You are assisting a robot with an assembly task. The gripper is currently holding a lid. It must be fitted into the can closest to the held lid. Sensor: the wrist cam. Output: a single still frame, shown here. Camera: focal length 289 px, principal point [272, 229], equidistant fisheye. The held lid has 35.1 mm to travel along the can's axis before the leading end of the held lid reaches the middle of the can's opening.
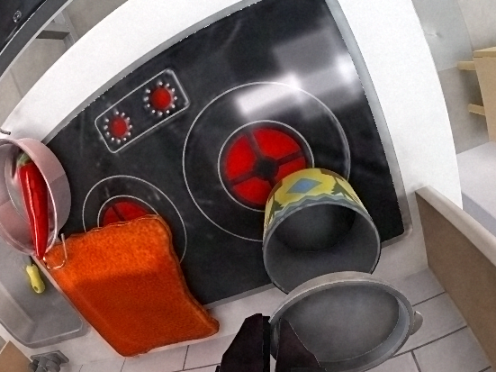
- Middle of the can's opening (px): [323, 256]
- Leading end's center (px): [338, 322]
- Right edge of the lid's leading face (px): [401, 306]
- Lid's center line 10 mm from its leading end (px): [342, 339]
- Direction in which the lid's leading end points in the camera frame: [0.03, -0.49, 0.87]
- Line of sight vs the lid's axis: 48°
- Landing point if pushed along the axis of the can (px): [328, 274]
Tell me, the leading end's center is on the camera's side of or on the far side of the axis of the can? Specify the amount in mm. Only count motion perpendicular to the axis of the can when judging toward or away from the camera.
12 mm to the far side
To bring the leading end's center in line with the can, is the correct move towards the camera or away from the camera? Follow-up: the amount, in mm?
12 mm towards
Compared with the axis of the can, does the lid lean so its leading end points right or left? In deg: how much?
1° right
